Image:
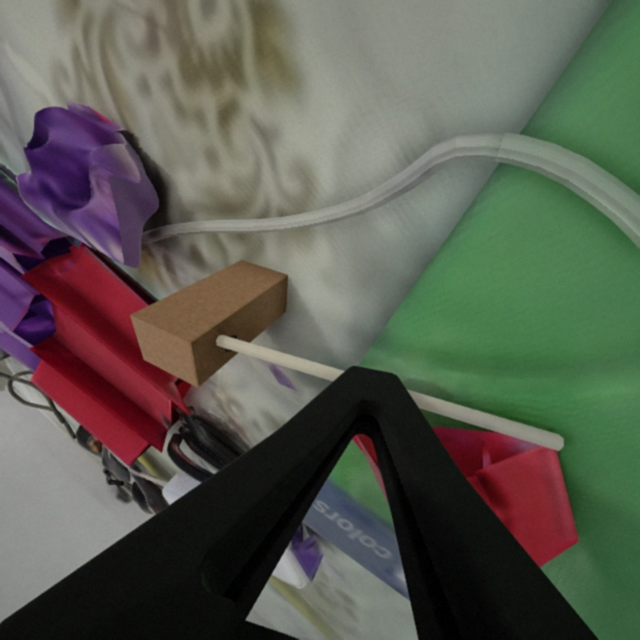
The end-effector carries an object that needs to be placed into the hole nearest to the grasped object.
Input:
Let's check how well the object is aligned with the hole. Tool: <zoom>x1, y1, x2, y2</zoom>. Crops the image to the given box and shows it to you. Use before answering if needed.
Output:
<zoom>170, 270, 300, 400</zoom>
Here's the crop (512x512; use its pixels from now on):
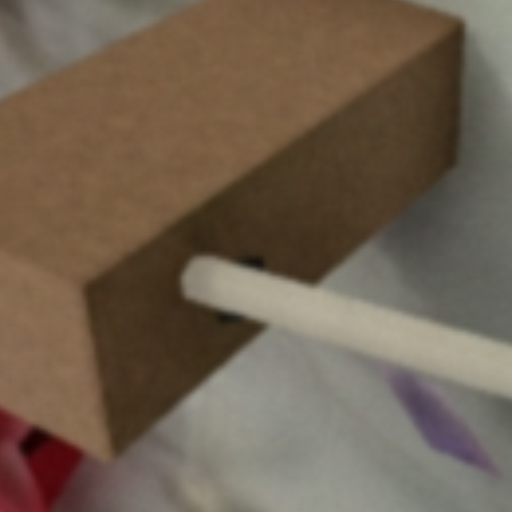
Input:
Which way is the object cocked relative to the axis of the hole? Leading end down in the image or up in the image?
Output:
Down
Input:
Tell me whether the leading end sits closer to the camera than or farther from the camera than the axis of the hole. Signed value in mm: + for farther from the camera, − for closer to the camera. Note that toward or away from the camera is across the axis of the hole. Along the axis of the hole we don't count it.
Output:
-9
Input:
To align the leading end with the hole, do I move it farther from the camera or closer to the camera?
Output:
Farther
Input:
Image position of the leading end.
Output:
(192, 275)
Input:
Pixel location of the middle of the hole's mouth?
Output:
(241, 289)
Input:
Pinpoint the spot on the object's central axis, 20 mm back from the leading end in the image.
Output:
(397, 337)
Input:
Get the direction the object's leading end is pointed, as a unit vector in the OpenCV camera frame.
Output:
[-0.94, -0.24, 0.25]
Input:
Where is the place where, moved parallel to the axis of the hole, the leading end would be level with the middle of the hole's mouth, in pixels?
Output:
(187, 273)
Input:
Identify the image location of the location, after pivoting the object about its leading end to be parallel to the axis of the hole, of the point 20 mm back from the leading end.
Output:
(384, 360)
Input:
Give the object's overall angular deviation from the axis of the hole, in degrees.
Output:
6
